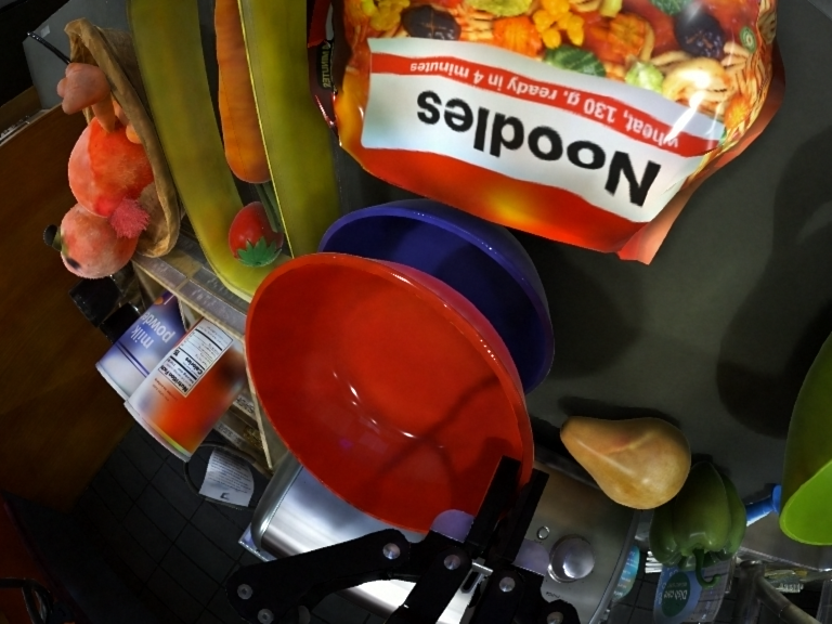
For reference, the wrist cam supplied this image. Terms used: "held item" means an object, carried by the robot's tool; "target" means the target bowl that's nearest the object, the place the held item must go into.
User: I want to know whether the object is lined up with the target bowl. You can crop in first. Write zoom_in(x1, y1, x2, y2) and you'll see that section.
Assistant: zoom_in(280, 40, 780, 540)
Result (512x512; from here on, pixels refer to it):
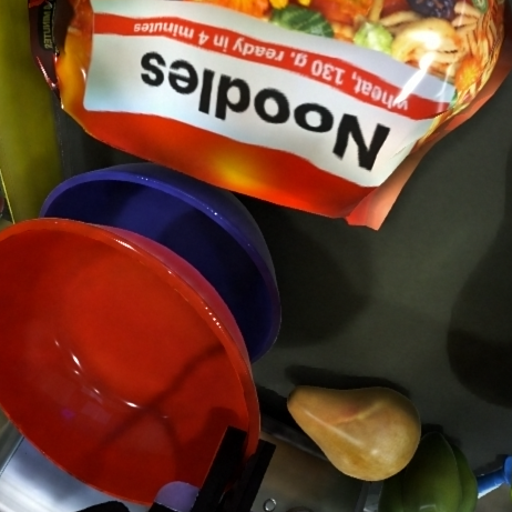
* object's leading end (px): (137, 336)
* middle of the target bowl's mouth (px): (145, 293)
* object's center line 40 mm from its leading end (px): (91, 383)
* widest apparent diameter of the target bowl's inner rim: 258 px
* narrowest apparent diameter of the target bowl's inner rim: 155 px
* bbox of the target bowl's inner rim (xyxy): [42, 180, 272, 371]
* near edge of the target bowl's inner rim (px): (196, 207)
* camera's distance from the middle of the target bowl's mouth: 19.3 cm
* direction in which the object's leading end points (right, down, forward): [0.46, -0.37, 0.80]
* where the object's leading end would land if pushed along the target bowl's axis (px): (157, 302)
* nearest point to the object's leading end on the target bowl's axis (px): (123, 326)
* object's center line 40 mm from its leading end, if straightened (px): (94, 403)
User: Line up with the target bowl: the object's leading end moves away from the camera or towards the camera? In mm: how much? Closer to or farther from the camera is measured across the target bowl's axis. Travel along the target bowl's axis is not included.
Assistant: towards, 1 mm
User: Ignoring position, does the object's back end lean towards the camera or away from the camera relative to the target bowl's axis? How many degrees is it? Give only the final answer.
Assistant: towards, 20 deg
